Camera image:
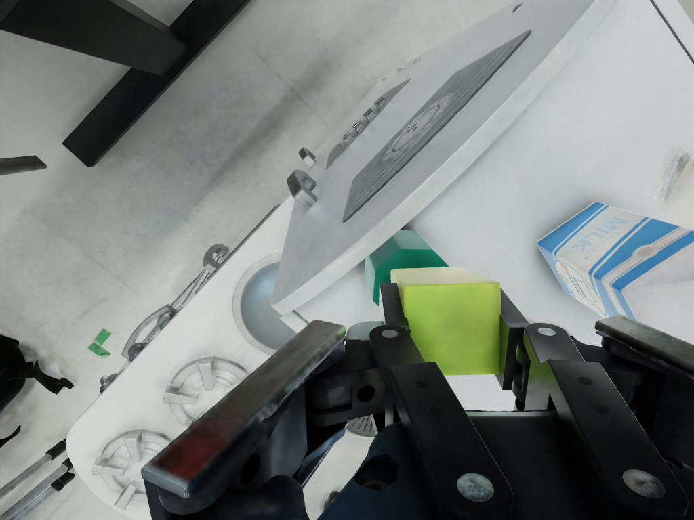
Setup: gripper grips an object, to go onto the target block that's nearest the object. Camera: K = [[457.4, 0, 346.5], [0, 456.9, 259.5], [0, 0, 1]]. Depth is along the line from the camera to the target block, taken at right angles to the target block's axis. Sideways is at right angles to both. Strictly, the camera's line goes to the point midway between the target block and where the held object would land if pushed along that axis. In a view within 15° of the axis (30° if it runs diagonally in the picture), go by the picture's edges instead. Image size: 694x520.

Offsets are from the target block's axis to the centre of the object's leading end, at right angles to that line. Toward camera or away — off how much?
0.9 mm away from the camera.
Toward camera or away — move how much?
0.9 mm toward the camera.
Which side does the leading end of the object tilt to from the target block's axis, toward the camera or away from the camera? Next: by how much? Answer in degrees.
14.4 deg away
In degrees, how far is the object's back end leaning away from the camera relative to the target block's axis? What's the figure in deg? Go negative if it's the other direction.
-14.4
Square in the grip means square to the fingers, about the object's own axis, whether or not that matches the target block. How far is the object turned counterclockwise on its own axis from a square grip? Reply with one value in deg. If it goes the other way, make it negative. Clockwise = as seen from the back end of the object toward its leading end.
1.1
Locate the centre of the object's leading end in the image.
(425, 300)
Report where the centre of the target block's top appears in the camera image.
(413, 287)
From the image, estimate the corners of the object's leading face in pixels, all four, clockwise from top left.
(390, 268), (458, 266), (459, 331), (392, 333)
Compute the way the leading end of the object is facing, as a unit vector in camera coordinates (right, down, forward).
[0.03, -0.07, 1.00]
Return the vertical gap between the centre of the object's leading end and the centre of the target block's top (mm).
15.9
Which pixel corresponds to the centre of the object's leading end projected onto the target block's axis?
(421, 300)
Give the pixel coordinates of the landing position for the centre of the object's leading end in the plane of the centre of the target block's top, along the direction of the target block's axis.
(417, 287)
